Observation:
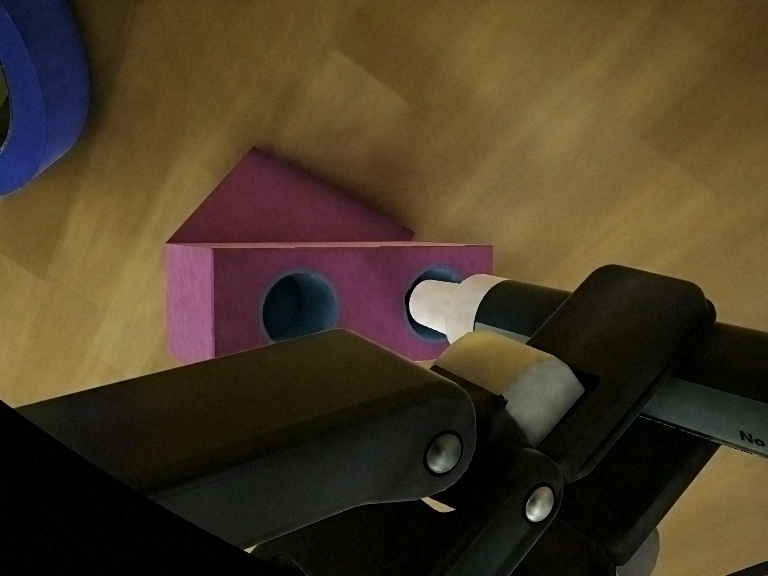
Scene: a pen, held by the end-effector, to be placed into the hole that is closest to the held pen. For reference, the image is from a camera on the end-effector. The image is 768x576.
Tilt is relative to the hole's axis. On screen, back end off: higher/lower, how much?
Lower, 4°

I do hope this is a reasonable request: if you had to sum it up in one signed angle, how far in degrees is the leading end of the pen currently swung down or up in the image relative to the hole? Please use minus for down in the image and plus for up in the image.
+4°

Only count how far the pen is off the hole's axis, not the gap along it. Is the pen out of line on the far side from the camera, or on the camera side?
On the camera side, 12 mm.

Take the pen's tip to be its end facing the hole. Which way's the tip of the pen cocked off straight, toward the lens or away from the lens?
Toward

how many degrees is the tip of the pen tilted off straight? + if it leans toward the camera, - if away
+9°

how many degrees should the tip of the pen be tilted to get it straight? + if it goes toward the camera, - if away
-9°
